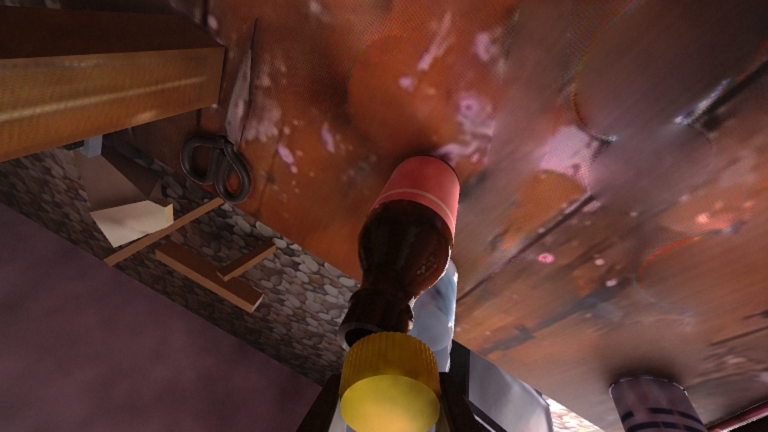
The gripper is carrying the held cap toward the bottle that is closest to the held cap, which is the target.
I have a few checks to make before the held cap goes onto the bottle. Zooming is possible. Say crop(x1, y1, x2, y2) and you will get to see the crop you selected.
crop(320, 242, 510, 432)
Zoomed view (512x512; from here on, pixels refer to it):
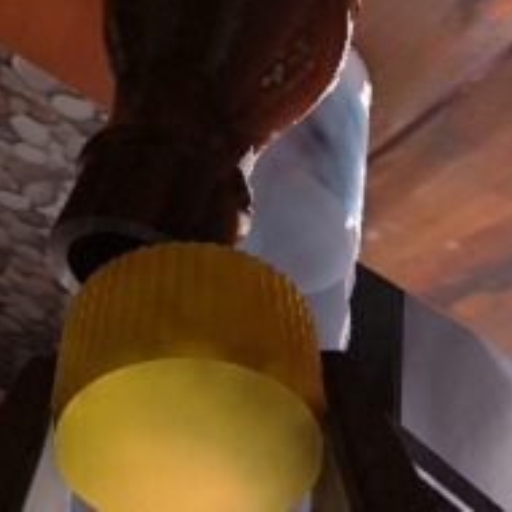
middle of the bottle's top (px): [132, 278]
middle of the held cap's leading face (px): [189, 336]
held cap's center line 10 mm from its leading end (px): [188, 416]
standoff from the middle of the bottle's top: 5.3 mm
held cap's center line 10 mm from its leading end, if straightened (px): [166, 422]
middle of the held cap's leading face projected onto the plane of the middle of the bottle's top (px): [199, 296]
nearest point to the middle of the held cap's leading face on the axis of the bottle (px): [119, 316]
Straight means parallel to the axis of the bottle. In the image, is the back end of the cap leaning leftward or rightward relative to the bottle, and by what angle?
Rightward, 11.9°
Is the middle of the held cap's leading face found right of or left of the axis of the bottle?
right
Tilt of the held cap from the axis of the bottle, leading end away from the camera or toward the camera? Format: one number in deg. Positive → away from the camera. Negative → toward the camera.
14.3
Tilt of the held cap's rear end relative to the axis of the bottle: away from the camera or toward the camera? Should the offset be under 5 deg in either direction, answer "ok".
toward
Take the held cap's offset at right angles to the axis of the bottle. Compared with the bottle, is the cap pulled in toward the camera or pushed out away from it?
Pulled in
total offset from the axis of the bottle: 9.2 mm
